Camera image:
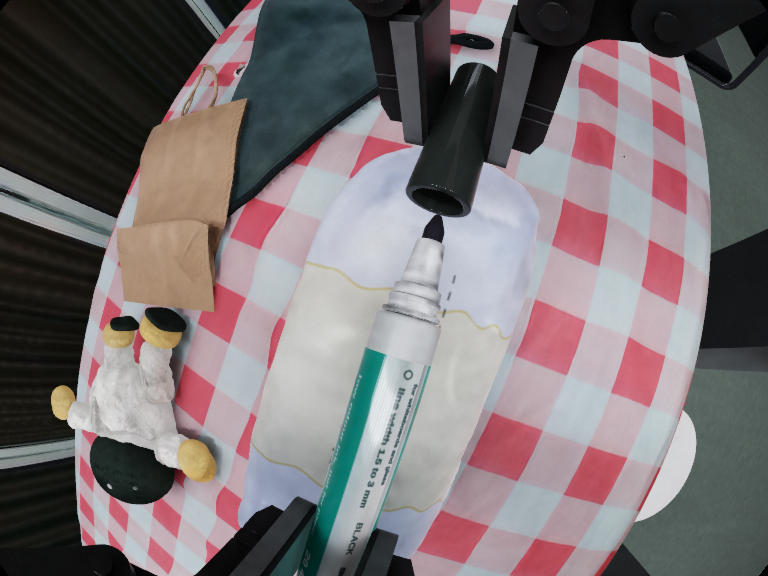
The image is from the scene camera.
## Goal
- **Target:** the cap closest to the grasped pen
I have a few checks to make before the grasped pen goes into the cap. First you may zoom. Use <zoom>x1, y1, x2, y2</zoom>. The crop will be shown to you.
<zoom>370, 140, 550, 320</zoom>
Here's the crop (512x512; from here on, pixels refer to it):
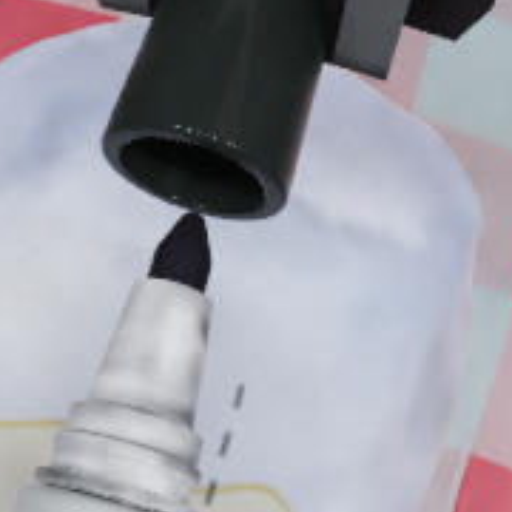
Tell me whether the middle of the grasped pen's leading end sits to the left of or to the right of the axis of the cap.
Right
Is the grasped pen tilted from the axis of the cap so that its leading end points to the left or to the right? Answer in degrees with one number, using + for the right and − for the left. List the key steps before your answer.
Leading end at (194, 215)
20 mm back along its center line: (134, 433)
If it were straight, that would be at (120, 430)
The difference has a component of 14.1 px to the right
At about 12.07 px/mm, that's 14.1 / 12.07 = 1.2 mm
Its rear end leans asin(1.2 / 20) = 3° that way, so its leading end points to the left
Answer: -3
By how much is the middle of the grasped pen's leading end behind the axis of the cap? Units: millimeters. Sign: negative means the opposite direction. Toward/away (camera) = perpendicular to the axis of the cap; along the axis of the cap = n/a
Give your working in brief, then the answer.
Leading end at (194, 215), cap at (191, 177)
Gap along the axis ≈ 1.5 mm
Pushed straight in, it lands at (199, 200)
Its miss has a component of 19.3 px away from the viewer
Scale that way ≈ 4.3 px/mm
Offset = 19.3 / 4.3 = 4.5 mm
Answer: 4.5
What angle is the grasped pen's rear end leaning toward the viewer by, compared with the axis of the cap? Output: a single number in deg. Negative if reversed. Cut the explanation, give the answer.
2
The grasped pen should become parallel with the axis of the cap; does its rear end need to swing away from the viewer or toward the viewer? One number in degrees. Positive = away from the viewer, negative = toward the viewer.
2
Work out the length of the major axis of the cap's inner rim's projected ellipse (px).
153 px
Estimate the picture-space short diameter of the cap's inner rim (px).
57 px
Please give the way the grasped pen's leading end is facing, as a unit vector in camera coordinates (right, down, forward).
[0.29, -0.95, 0.13]
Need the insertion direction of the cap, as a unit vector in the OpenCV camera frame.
[0.34, -0.94, 0.09]
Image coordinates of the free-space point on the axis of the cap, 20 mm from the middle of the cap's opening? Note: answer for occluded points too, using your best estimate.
(113, 401)
